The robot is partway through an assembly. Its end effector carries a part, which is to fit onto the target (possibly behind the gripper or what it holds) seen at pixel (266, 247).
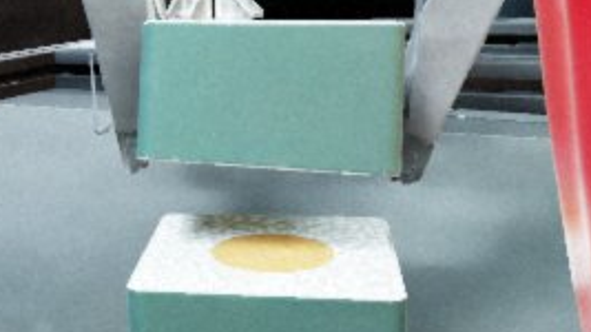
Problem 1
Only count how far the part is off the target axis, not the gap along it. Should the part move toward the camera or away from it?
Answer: toward
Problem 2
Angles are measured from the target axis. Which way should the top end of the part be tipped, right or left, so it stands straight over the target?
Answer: It should be tipped left.
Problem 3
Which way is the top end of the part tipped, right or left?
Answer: It's tipped right.
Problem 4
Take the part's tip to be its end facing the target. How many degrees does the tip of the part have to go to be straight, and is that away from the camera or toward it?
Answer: 10.7°, away from the camera
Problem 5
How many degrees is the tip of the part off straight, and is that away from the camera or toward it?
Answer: 10.7°, toward the camera
